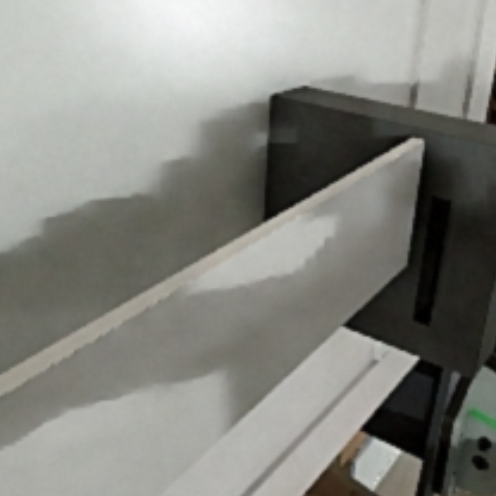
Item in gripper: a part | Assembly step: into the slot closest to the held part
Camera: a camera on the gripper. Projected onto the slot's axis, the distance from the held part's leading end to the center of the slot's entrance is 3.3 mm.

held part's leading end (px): [409, 203]
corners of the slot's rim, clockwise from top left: [432, 195], [451, 201], [429, 326], [412, 320]
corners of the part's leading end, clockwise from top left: [413, 137], [424, 140], [406, 265], [396, 261]
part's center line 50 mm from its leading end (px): [349, 249]
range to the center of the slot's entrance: 27.5 cm
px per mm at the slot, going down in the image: 2.3
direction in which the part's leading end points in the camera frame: [0.54, -0.32, 0.78]
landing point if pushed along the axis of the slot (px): [413, 201]
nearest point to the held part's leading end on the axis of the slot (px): [427, 266]

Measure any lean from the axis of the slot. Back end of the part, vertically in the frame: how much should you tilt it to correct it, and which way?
2°, up

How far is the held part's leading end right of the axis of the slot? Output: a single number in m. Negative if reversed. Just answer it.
-0.0093

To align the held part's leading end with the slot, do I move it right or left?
right

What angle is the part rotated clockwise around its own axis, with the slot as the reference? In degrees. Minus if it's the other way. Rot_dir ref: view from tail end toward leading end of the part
0

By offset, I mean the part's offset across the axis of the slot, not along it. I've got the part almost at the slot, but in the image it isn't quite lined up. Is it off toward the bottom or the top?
top

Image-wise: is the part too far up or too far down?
Too far up
